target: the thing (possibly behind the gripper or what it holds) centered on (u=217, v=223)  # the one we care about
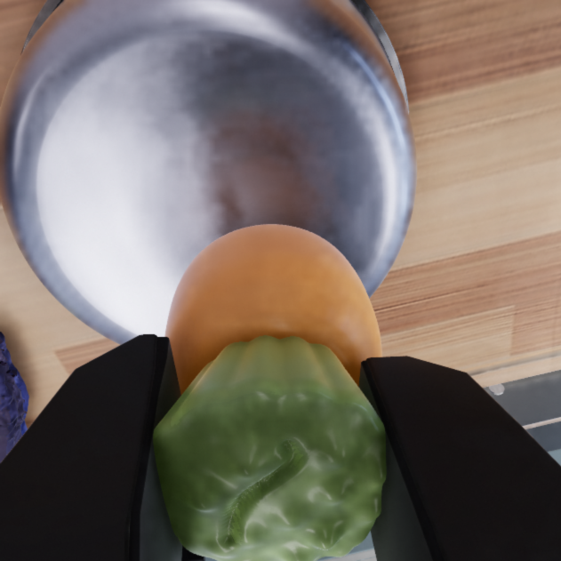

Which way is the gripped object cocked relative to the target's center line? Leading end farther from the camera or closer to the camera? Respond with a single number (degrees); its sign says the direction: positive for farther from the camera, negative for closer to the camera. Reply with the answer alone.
4
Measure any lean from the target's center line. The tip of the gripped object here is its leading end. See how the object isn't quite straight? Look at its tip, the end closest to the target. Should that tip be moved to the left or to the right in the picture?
Left
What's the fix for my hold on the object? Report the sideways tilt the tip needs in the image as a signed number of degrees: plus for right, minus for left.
-3°
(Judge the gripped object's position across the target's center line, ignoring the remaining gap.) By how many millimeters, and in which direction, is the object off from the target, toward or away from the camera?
9 mm away from the camera
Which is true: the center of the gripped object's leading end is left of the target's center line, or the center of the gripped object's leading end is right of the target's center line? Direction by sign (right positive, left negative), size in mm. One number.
11
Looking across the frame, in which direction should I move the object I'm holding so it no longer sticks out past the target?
To the left.
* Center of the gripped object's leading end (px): x=271, y=310
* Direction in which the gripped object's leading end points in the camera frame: [-0.05, -0.47, 0.88]
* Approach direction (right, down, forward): [-0.10, -0.53, 0.84]
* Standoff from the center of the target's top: 22 mm
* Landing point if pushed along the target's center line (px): x=264, y=258
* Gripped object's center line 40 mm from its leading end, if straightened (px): x=295, y=497
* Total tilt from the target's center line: 5°
